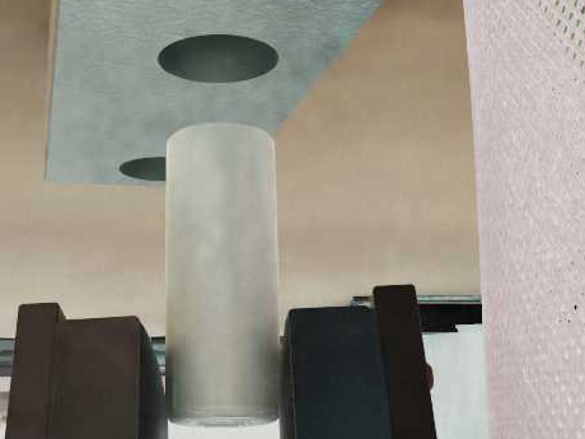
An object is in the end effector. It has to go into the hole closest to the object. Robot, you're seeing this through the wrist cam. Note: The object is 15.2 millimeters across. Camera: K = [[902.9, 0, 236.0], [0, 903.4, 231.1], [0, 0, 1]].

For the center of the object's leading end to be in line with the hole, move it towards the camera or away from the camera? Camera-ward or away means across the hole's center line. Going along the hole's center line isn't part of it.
Away
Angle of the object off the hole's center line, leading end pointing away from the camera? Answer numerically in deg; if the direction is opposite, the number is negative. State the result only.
5
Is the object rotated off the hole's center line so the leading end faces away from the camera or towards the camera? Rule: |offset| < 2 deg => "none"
Away
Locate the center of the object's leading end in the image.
x=220, y=143
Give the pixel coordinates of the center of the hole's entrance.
x=218, y=60
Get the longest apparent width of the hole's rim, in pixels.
121 px
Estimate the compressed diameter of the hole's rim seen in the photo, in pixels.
48 px
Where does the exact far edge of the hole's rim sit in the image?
x=218, y=83
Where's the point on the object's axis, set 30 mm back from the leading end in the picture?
x=222, y=354
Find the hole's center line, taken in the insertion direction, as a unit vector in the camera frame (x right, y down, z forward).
[-0.01, -0.98, 0.22]
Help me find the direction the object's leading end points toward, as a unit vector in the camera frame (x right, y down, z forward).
[-0.02, -0.95, 0.30]
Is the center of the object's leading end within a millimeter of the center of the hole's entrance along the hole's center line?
No
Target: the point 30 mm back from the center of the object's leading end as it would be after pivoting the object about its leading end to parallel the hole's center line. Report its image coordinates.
x=222, y=356
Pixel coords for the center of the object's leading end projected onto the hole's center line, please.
x=219, y=147
